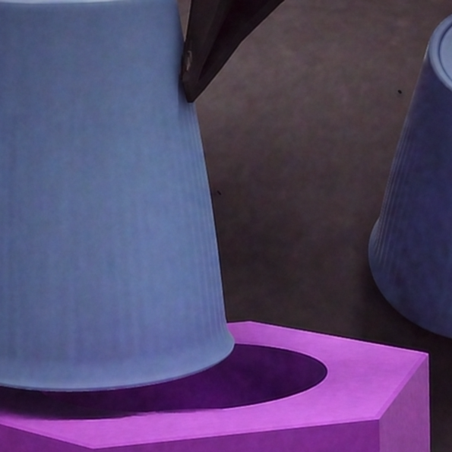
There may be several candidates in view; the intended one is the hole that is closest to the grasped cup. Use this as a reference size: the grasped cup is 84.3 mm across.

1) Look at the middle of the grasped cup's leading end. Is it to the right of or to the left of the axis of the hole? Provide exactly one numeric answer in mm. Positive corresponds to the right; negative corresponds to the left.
-26.2
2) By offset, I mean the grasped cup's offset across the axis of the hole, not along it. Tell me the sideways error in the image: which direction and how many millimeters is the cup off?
Left, 26.2 mm
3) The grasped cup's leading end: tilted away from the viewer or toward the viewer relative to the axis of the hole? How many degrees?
Away, 3°
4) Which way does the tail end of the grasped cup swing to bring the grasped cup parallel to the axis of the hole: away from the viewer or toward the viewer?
Away
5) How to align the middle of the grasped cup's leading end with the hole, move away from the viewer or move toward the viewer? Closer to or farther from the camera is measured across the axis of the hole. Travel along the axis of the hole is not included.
Away
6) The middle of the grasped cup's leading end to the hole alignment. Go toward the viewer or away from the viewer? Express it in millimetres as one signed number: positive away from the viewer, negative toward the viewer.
6.7
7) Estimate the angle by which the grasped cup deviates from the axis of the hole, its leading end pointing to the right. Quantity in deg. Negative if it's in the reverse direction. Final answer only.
0
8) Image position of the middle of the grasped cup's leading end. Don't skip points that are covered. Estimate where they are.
(95, 351)
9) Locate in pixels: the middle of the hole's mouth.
(182, 375)
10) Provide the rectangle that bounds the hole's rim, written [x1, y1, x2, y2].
[37, 343, 327, 412]
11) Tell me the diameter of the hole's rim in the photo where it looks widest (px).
290 px
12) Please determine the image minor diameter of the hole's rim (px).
68 px
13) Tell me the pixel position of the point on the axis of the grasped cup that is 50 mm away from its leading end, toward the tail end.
(87, 188)
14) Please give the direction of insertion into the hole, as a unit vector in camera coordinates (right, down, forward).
[0.03, 0.98, 0.19]
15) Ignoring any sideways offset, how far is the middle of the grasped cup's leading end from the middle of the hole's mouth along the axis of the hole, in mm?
10.3 mm
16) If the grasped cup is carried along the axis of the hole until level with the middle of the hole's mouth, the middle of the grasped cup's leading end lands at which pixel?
(96, 384)
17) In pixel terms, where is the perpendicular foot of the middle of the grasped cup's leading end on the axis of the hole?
(181, 342)
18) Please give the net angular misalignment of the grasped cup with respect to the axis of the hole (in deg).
3°
